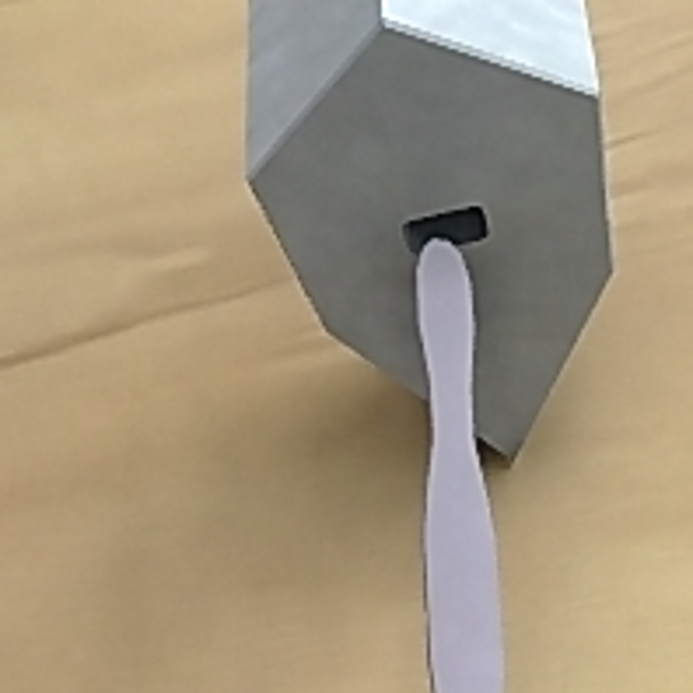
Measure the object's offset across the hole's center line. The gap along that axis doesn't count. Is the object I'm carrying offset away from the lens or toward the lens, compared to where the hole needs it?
It's offset toward the lens.
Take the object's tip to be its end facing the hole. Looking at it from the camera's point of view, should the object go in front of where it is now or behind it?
behind
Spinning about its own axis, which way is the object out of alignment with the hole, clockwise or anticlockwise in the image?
It's out clockwise.
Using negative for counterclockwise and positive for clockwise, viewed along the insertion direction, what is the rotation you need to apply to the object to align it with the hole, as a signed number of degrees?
-23°
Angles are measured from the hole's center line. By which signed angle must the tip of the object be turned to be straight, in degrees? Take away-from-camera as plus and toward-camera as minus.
+2°
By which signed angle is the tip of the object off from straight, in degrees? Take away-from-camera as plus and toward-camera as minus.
-2°
